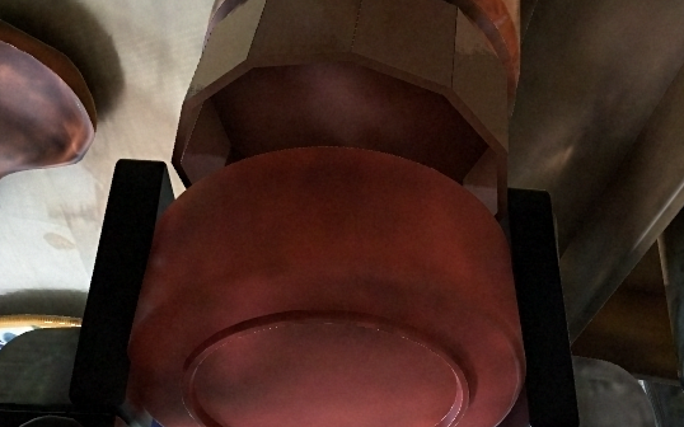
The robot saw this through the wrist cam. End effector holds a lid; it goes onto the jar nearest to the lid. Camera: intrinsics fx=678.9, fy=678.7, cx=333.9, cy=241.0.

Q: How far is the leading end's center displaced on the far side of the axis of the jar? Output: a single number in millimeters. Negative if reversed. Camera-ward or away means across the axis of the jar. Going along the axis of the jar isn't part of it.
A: 14
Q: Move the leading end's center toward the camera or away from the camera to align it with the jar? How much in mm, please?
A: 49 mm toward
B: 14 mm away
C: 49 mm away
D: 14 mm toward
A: D
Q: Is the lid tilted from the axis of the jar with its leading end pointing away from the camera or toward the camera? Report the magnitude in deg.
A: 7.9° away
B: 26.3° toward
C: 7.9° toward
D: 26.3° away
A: A
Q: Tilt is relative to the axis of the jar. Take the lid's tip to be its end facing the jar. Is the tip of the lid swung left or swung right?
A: It's swung left.
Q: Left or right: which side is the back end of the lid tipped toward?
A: Right
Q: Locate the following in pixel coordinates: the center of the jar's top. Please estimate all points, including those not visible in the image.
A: (337, 187)
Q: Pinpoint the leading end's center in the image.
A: (329, 284)
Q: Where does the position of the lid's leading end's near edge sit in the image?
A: (352, 146)
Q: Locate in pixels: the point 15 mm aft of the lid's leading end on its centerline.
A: (327, 366)
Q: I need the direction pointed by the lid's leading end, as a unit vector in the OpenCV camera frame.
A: [0.01, -0.74, 0.68]
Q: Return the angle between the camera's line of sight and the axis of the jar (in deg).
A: 50.5°
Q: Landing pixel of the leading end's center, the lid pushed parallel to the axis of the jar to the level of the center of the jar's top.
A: (336, 243)
